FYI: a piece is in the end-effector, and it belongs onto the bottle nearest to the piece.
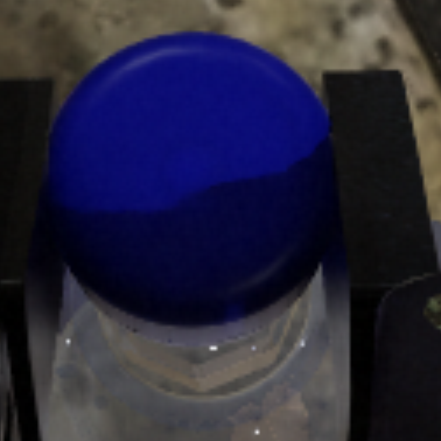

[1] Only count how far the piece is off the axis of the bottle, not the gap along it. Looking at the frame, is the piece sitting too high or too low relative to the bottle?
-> Too high

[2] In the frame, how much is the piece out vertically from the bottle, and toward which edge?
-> 5.7 mm, toward the top edge

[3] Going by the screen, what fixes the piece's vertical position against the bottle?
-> Bring it lower
